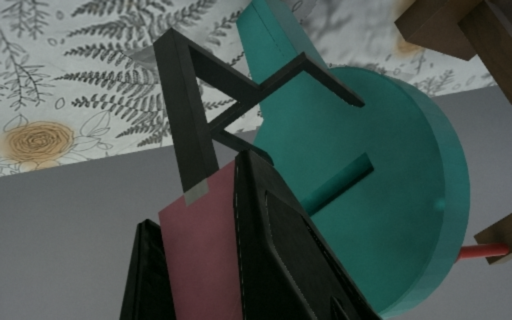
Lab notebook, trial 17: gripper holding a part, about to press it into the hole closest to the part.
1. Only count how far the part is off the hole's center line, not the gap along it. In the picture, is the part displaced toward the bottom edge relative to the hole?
No

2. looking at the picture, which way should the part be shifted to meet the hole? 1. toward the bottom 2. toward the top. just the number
1

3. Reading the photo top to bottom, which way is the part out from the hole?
Toward the top

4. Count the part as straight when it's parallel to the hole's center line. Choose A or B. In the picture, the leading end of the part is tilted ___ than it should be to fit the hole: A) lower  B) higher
A

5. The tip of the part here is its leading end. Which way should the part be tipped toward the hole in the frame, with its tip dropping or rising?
rising

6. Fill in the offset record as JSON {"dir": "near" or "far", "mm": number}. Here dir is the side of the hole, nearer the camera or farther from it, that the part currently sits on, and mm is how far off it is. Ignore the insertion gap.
{"dir": "near", "mm": 10}

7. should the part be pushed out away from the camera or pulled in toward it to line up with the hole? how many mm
pushed out away from the camera, 10 mm

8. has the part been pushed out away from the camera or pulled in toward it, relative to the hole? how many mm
pulled in toward the camera, 10 mm

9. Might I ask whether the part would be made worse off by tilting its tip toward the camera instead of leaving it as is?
No

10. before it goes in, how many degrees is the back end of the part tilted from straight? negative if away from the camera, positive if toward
+6°
